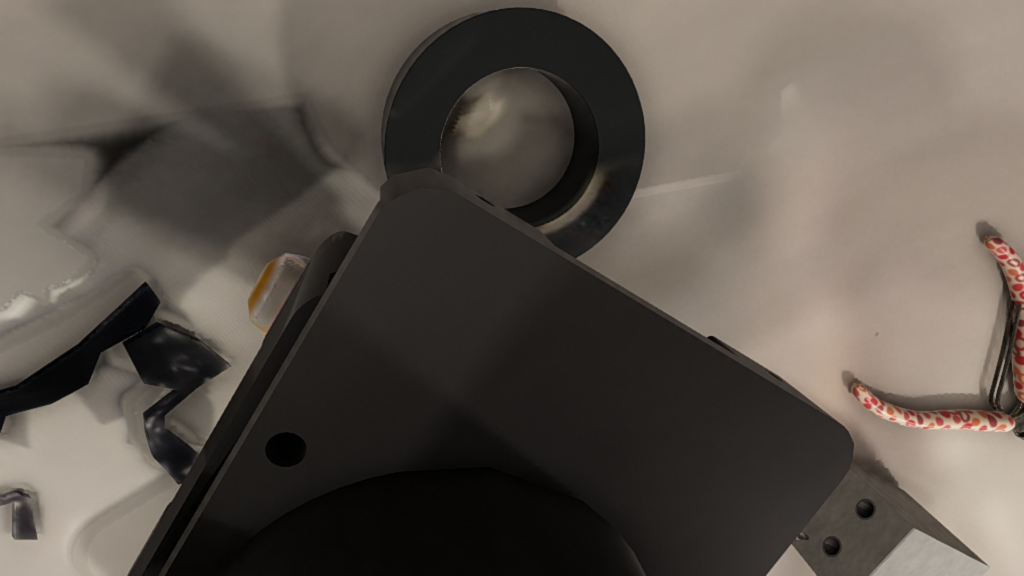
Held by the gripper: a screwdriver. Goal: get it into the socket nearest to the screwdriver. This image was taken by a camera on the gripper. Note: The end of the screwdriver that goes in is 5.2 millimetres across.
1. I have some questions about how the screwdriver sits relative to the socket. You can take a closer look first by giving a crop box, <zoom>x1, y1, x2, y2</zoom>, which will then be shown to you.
<zoom>780, 476, 880, 576</zoom>
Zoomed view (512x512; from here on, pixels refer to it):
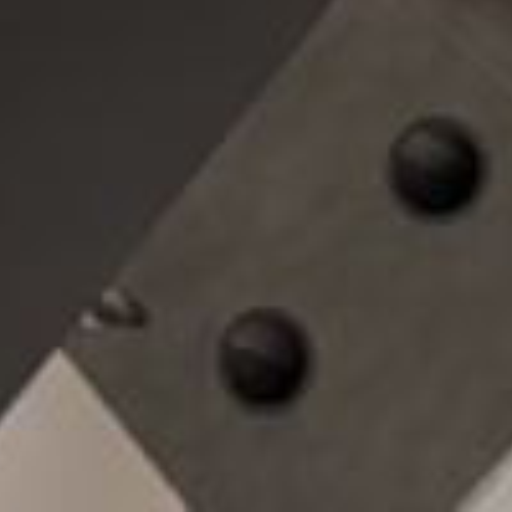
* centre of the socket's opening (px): [265, 361]
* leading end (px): [141, 317]
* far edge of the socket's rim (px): [228, 344]
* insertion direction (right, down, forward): [0.81, 0.44, 0.38]
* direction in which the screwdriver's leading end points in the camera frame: [0.81, 0.44, 0.38]
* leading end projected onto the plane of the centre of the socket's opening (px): [260, 371]
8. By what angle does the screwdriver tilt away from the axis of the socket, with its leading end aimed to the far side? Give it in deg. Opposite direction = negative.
0
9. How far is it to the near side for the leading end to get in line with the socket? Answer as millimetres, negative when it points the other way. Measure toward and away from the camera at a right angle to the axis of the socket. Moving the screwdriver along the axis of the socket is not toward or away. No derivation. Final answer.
+0.1
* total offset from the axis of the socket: 0.8 mm
